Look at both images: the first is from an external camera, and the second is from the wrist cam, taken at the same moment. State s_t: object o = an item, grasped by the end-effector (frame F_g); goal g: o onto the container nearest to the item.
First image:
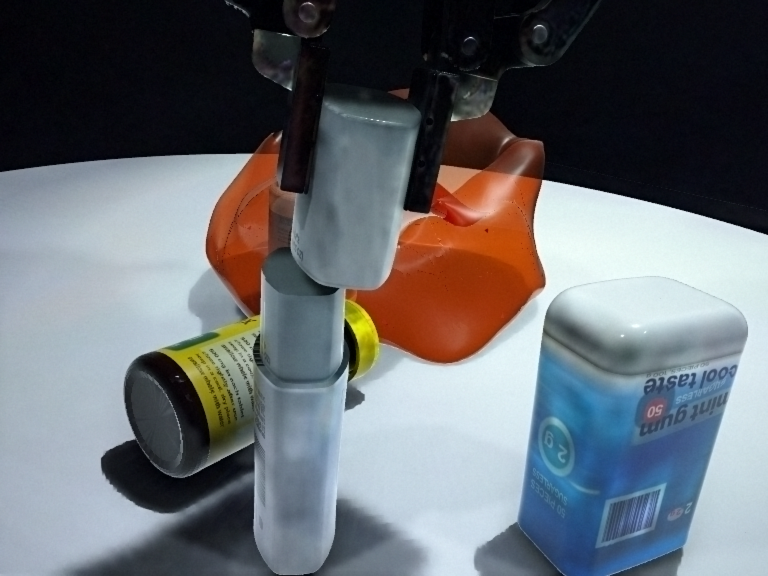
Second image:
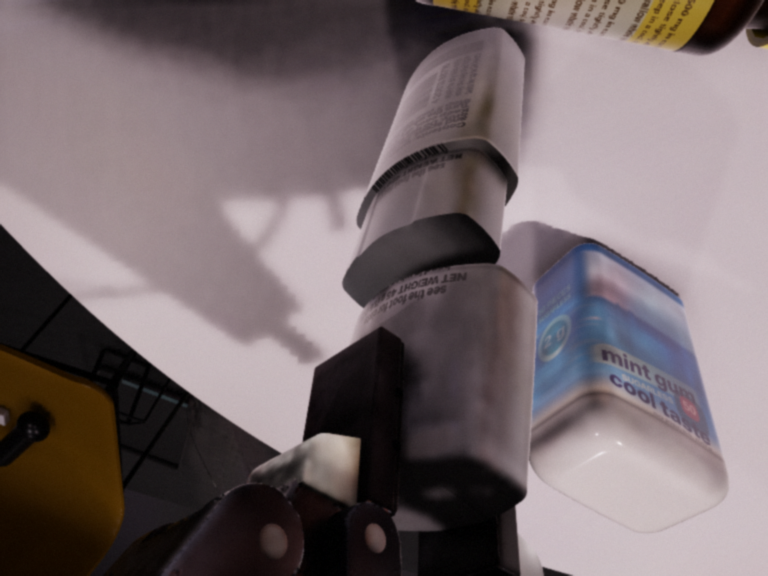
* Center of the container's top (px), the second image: [417, 271]
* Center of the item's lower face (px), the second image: [441, 315]
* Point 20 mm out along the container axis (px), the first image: [307, 204]
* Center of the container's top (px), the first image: [304, 268]
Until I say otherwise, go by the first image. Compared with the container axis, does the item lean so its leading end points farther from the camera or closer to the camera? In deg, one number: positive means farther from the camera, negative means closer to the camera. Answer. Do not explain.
4
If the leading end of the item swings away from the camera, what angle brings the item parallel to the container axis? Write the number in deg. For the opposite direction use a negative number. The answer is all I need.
-4
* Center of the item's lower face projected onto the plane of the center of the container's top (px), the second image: [443, 300]
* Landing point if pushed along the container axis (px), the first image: [340, 269]
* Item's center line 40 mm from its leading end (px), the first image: [363, 121]
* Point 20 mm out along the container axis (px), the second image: [403, 332]
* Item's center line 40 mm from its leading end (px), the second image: [416, 472]
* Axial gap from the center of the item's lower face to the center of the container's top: 5 mm
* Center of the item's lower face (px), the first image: [341, 253]
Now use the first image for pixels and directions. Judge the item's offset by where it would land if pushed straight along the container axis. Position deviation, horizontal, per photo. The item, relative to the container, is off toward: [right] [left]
Right
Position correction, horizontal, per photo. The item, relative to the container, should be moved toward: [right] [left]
Left
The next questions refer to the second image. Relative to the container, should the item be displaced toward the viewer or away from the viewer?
Toward the viewer
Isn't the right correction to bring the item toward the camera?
Yes
